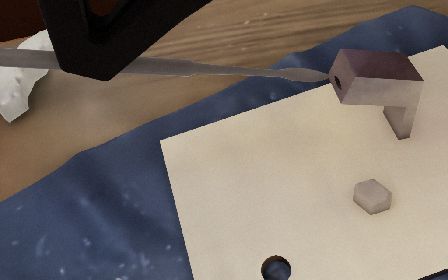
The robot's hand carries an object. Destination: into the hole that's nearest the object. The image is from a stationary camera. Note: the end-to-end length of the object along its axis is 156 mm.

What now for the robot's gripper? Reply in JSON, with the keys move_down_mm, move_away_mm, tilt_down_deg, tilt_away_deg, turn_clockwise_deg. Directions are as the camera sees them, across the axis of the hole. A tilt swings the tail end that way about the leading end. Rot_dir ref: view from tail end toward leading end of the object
{"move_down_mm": 2.1, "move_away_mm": 9.1, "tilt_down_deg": 0, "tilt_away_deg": 1, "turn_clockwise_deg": 0}

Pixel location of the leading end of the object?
(330, 76)

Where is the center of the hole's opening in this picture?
(337, 82)

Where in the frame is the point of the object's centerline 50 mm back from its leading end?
(190, 69)

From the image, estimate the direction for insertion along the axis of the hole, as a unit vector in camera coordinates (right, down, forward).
[0.97, 0.02, 0.23]

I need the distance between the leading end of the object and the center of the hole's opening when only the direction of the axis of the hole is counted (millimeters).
8.0 mm

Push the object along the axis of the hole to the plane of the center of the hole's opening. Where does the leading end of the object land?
(351, 77)

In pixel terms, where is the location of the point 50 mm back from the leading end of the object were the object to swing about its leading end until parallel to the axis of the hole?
(189, 68)
